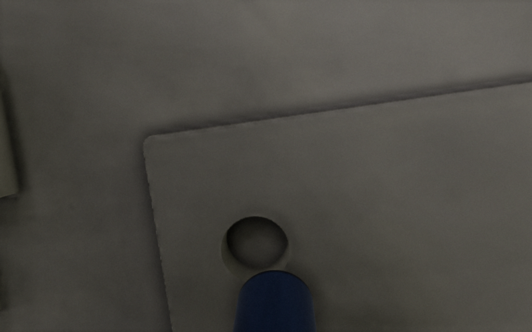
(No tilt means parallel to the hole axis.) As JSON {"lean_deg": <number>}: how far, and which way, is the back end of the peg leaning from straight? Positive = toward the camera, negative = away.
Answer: {"lean_deg": -11}

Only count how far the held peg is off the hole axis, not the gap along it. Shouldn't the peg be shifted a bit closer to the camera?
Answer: Yes

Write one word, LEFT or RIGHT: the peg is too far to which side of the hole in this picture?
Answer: RIGHT

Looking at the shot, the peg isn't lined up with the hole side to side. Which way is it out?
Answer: Right
